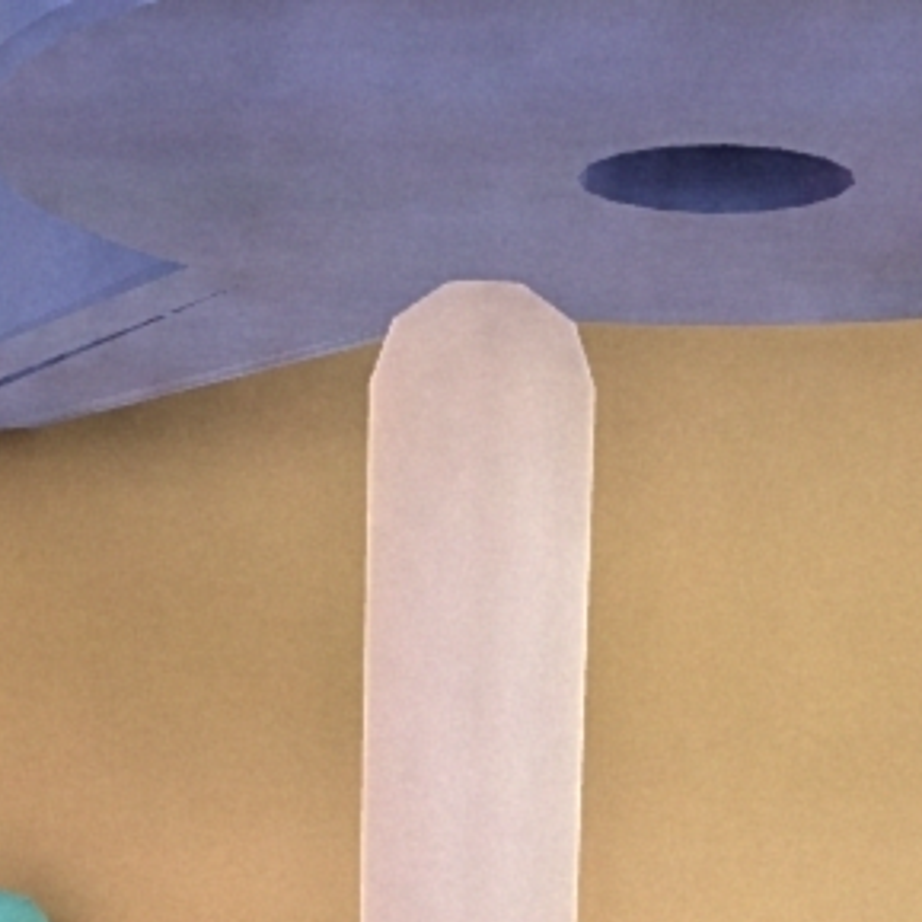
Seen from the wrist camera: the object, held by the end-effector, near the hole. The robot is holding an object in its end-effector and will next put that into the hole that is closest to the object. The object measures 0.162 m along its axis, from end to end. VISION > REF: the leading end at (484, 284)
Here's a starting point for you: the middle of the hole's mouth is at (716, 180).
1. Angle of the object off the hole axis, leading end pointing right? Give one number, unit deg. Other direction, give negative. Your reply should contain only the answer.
0
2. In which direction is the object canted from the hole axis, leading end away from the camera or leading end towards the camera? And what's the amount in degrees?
6° towards
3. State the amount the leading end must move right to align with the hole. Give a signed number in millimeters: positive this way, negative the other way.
7.9
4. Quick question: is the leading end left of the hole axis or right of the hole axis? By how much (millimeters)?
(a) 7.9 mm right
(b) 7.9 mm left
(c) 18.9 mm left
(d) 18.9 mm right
b
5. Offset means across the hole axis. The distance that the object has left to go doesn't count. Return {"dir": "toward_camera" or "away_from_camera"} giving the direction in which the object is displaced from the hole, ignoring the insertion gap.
{"dir": "toward_camera"}
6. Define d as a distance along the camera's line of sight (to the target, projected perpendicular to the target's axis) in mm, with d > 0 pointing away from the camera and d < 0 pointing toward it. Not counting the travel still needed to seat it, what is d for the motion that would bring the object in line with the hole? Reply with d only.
5.1
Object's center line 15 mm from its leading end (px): (476, 733)
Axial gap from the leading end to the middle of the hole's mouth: 4.7 mm
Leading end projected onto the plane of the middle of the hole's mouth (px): (487, 139)
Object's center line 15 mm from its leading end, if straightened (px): (474, 733)
